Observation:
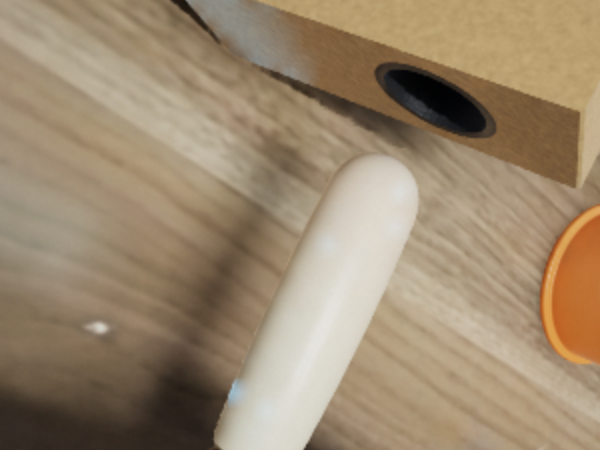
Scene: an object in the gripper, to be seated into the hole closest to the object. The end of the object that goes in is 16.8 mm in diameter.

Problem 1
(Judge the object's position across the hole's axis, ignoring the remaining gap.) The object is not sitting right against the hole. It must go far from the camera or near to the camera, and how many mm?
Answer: Far from the camera, by 5.5 mm.

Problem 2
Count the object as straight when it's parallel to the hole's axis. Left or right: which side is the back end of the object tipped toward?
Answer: Right

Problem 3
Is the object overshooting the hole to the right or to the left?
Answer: left
